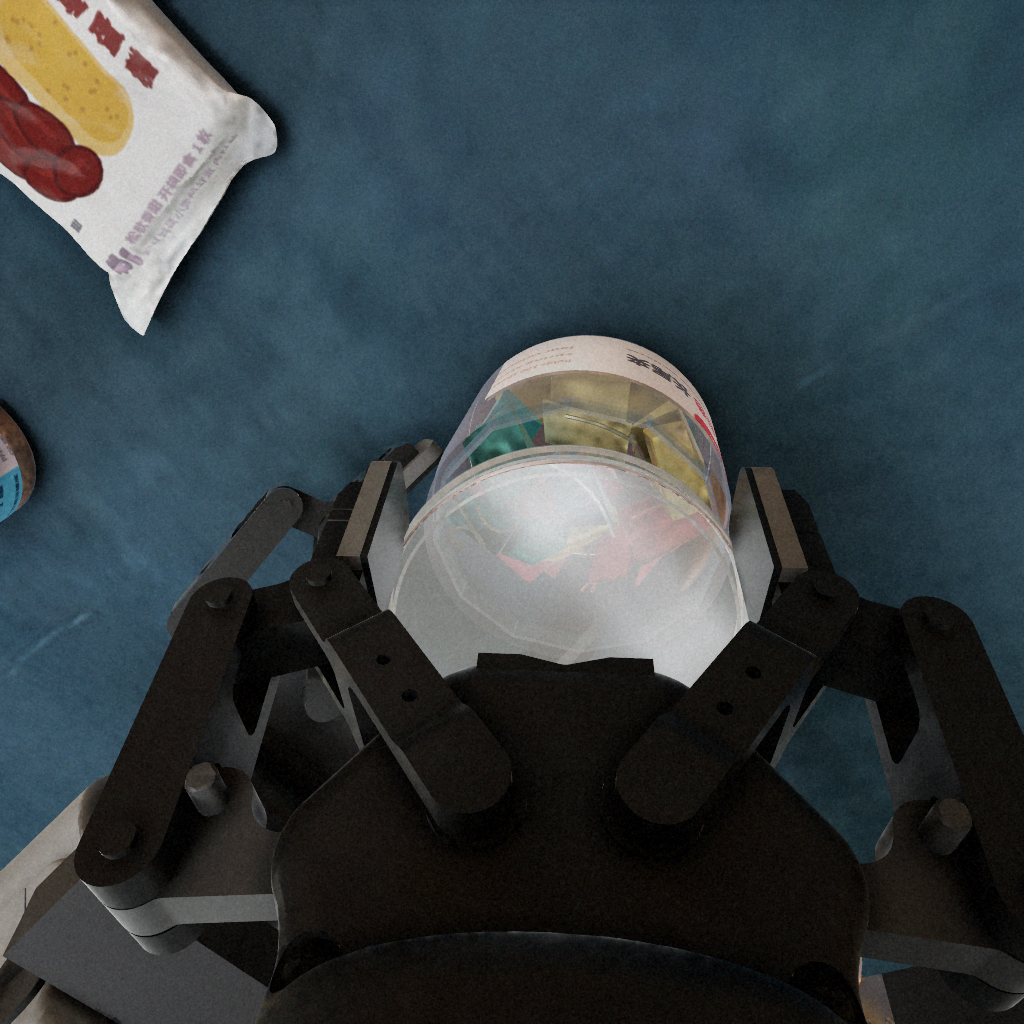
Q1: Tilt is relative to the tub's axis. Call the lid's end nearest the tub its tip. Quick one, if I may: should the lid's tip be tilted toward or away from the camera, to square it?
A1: Toward
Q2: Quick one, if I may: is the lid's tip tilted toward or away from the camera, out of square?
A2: Away
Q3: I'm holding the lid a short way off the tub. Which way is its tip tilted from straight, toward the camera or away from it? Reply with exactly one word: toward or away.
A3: away
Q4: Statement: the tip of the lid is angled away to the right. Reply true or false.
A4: false
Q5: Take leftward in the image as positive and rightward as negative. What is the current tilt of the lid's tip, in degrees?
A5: 5°
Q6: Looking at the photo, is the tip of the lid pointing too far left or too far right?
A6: It's pointing too far left.
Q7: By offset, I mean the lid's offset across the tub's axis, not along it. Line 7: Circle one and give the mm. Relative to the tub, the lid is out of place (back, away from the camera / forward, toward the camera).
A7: Back, away from the camera, 4 mm
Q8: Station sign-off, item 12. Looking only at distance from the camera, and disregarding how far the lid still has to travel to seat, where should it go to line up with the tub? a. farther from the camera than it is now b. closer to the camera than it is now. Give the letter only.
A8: b
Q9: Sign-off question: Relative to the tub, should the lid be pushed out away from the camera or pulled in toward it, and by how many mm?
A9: In toward the camera, 4 mm
